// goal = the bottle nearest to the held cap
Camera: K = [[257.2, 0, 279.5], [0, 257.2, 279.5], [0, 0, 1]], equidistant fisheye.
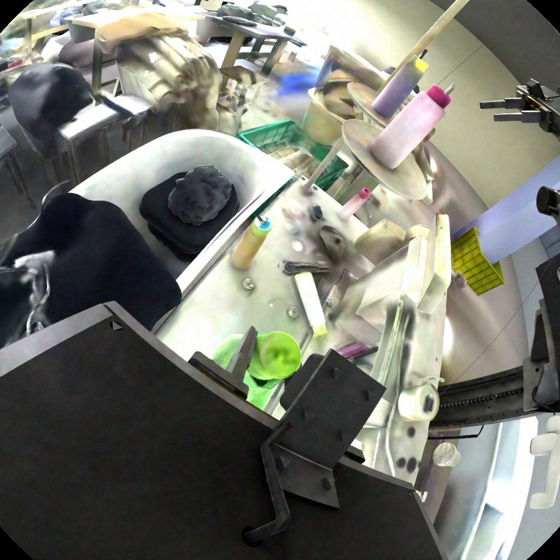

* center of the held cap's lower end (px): (263, 357)
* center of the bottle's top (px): (266, 372)
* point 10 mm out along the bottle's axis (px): (270, 371)
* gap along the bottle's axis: 14.7 mm

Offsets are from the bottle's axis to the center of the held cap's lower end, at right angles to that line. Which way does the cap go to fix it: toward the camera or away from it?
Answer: Away from the camera, 3.9 mm.

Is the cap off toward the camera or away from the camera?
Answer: toward the camera

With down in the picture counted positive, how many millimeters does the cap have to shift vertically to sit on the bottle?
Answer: 12.8 mm

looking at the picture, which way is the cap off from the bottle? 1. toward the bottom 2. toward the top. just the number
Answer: 2

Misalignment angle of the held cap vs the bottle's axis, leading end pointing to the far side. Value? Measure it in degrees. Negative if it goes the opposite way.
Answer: 1
